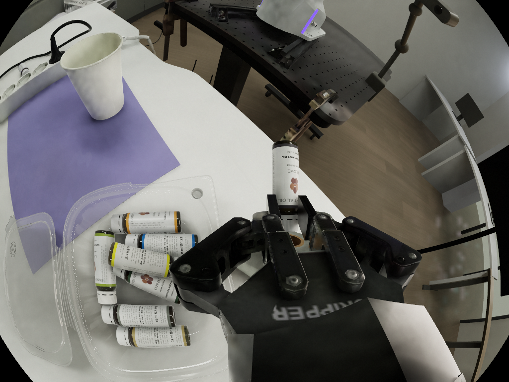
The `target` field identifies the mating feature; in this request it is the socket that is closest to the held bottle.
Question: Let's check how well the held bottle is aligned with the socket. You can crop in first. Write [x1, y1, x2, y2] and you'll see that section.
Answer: [180, 110, 340, 270]
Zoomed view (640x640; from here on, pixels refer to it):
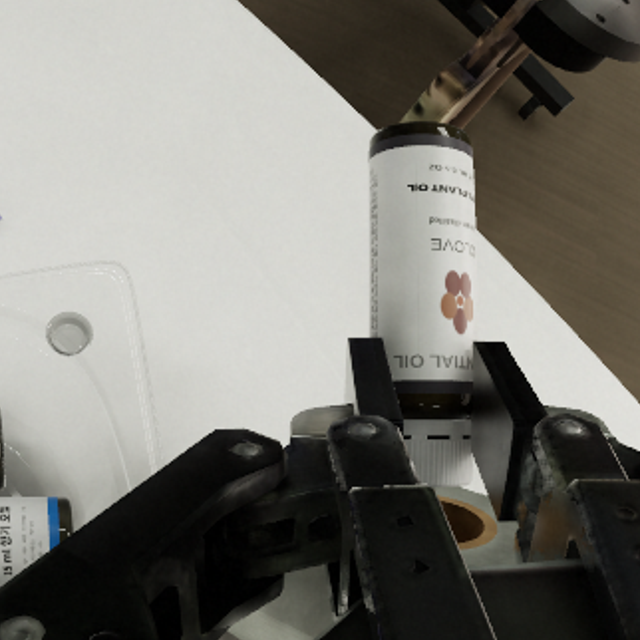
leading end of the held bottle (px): x=422, y=484
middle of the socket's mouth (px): x=431, y=519
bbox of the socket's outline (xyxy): [377, 498, 484, 544]
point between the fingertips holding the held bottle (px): x=423, y=381
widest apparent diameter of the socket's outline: 108 px
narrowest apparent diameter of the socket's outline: 43 px
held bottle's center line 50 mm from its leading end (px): x=422, y=256
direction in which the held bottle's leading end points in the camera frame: [-0.01, 0.99, -0.14]
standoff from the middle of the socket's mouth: 10 mm
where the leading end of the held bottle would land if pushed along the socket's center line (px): x=416, y=526

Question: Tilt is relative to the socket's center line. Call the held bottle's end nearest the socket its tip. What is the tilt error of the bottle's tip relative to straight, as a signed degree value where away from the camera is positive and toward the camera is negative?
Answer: -18°

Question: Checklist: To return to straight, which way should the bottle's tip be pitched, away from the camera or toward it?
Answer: The tip should be pitched 18° away from the camera.

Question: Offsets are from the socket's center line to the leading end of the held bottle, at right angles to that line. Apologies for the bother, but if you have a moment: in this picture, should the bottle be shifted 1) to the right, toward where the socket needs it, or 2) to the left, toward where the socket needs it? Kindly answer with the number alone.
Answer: 1

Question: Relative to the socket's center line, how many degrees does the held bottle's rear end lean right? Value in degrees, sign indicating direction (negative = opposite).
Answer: -8

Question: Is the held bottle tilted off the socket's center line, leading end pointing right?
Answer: yes

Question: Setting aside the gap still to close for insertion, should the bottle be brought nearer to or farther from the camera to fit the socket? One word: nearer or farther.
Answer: farther

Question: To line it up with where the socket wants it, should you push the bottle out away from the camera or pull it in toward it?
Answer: Push out
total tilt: 19°
